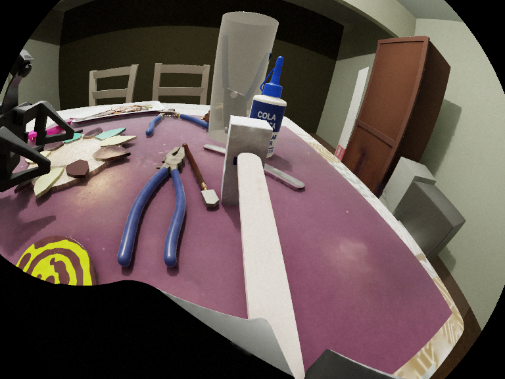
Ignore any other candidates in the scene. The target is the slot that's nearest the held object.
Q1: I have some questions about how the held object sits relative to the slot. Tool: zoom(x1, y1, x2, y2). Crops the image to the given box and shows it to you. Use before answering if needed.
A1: zoom(190, 110, 300, 220)
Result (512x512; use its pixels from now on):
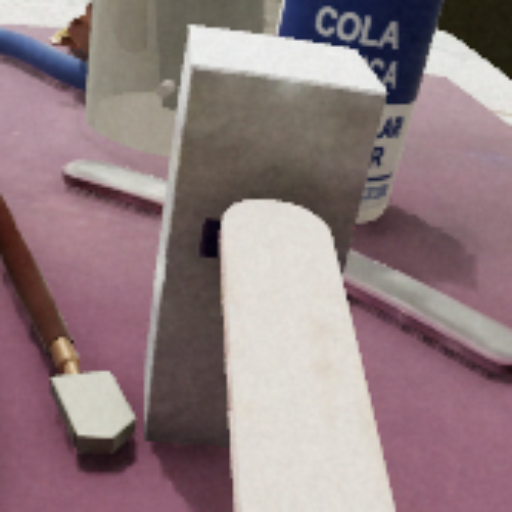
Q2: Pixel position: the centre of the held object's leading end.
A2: (271, 208)
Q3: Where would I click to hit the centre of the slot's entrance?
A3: (264, 244)
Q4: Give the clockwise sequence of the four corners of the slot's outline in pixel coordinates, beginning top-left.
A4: (209, 220), (325, 233), (317, 267), (203, 255)
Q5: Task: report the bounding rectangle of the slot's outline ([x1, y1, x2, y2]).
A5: [203, 220, 325, 267]
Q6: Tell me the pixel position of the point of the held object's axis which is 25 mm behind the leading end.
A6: (283, 288)
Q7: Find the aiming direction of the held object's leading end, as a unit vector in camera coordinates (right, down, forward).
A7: [-0.09, -0.66, 0.74]
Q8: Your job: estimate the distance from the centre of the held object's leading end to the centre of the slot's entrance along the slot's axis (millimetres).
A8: 9
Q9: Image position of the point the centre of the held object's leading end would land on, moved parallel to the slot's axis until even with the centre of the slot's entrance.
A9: (267, 188)
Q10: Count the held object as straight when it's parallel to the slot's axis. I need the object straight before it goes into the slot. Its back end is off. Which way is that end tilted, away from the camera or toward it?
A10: Away from the camera.
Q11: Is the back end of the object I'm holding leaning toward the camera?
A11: No.
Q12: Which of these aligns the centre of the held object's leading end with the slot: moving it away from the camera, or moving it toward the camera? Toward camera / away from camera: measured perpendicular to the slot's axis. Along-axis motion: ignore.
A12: Away
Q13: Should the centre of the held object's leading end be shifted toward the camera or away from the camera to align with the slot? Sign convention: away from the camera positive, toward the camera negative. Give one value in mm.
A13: 12
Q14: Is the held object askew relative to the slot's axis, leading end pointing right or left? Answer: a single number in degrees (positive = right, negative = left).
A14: 3
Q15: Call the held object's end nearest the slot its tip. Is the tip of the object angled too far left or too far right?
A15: Too far right
